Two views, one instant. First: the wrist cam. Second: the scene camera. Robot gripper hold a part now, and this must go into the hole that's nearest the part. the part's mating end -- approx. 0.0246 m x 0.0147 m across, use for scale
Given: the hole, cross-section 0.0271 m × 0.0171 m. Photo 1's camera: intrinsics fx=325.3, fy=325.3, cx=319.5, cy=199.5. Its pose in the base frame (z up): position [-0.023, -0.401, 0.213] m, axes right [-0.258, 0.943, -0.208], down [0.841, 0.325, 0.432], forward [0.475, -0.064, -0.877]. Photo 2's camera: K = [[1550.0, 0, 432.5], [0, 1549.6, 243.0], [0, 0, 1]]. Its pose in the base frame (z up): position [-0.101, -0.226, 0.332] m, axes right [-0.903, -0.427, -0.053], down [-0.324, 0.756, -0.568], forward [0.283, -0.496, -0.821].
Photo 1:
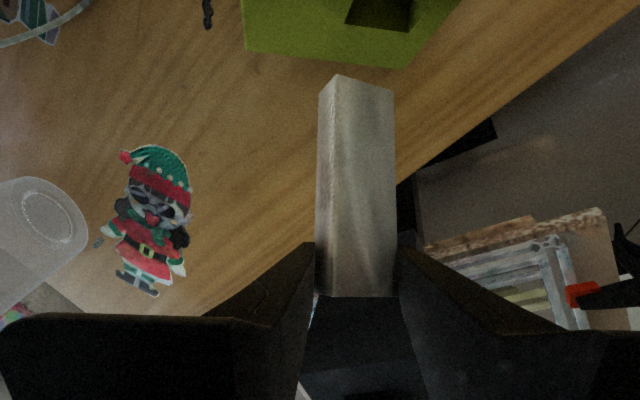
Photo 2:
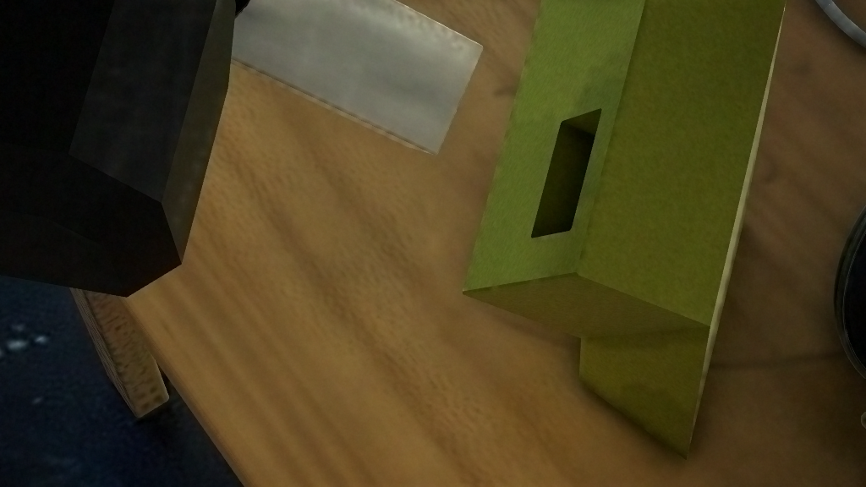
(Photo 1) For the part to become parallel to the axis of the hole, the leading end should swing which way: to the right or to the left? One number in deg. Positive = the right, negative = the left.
+1

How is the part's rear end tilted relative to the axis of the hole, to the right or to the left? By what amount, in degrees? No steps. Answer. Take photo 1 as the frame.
right, 1 degree

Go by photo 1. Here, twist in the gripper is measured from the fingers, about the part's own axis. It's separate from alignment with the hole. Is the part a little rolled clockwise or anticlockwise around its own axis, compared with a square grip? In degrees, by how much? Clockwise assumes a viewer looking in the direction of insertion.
clockwise, 25 degrees

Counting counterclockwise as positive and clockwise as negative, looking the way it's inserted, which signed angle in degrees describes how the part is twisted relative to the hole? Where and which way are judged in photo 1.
-14°

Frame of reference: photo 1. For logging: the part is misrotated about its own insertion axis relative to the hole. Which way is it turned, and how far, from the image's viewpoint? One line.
clockwise 14 degrees

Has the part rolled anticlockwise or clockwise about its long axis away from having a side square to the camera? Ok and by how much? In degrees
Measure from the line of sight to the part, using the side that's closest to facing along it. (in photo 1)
clockwise, 30 degrees

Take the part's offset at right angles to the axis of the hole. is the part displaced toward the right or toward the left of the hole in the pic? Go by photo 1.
toward the left

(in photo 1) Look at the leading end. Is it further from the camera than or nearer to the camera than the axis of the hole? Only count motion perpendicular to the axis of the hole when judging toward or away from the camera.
further

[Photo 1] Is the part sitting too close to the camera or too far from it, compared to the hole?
Too far

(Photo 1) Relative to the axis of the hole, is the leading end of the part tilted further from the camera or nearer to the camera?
further

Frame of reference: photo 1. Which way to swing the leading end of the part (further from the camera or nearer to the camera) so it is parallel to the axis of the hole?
nearer
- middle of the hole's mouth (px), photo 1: (385, 14)
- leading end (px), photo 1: (355, 91)
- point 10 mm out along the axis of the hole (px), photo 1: (384, 39)
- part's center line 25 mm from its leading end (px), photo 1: (355, 153)
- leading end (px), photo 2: (446, 98)
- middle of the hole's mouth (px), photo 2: (565, 174)
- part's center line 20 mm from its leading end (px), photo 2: (366, 58)
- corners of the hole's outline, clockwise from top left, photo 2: (561, 121), (602, 107), (571, 230), (530, 239)
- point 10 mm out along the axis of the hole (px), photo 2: (525, 157)
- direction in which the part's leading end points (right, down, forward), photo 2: [0.81, 0.36, 0.46]
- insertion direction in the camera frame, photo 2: [0.87, 0.33, 0.37]
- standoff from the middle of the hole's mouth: 27 mm
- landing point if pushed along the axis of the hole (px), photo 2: (554, 144)
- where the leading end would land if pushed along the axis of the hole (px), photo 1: (356, 25)

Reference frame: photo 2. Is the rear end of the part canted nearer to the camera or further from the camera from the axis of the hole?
nearer

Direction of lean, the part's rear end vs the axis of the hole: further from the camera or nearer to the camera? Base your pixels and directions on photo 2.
nearer
